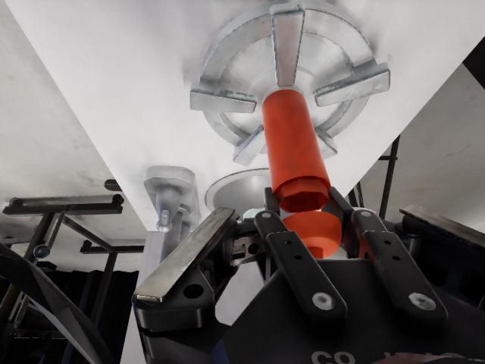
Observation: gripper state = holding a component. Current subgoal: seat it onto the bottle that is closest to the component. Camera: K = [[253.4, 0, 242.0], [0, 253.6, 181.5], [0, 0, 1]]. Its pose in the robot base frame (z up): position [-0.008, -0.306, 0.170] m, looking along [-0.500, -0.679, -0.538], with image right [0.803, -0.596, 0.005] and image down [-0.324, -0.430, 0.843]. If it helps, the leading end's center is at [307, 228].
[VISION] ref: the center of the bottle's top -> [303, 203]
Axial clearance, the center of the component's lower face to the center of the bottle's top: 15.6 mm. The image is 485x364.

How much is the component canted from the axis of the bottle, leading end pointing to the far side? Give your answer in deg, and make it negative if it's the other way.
+7

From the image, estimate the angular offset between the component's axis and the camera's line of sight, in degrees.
61

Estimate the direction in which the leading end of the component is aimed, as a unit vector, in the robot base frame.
[-0.06, -0.12, -0.99]

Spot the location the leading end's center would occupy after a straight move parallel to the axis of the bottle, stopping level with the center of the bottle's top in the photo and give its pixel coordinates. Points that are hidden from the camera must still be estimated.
[303, 203]

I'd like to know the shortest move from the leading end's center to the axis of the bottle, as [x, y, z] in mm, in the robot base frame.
[-0.1, -0.2, 0.0]

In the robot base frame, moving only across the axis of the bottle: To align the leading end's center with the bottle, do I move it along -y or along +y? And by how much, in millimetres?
0.2 mm -y

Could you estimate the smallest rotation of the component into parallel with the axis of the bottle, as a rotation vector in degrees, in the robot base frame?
[7, -3, 0]
